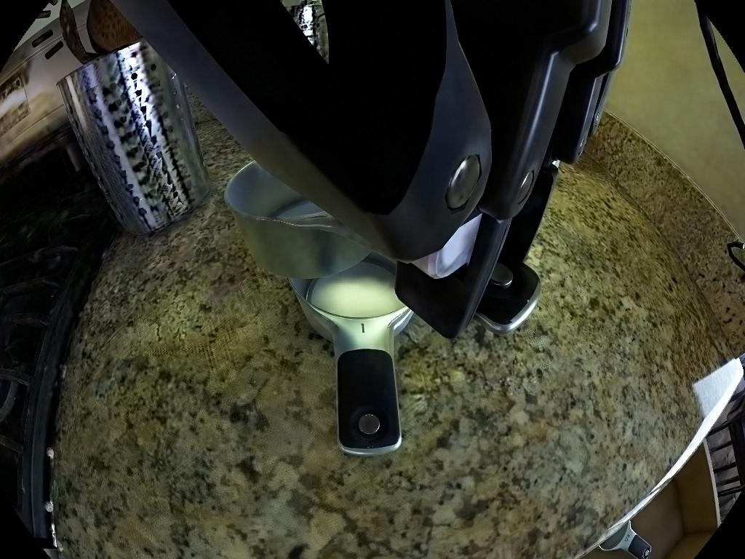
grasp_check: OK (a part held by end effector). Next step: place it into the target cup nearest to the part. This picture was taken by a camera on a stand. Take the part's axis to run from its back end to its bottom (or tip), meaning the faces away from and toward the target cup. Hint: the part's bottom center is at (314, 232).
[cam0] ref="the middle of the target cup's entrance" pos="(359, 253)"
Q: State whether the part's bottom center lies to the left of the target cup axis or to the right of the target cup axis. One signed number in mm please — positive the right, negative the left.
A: -23.3
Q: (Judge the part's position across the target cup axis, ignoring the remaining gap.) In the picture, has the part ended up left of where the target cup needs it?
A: Yes
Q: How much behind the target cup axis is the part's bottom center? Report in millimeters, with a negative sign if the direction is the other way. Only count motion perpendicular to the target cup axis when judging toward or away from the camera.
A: -4.9
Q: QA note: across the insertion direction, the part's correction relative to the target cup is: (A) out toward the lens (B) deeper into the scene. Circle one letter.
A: B
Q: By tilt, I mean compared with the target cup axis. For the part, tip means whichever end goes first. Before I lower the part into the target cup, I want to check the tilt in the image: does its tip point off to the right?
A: Yes
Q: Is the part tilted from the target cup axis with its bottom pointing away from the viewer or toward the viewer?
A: Toward
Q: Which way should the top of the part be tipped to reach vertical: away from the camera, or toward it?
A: toward
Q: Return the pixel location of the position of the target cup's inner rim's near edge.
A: (367, 317)
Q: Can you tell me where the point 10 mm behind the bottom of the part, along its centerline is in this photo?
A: (311, 216)
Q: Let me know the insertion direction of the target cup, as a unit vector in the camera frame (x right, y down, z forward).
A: [-0.05, 0.61, 0.79]
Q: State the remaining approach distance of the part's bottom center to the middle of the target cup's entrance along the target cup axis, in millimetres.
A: 22.9 mm
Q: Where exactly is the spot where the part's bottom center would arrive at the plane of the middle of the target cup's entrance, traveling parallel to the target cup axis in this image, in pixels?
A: (318, 262)
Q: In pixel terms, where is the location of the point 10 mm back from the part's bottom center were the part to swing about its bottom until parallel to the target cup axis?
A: (312, 217)
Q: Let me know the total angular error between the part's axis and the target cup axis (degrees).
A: 6°
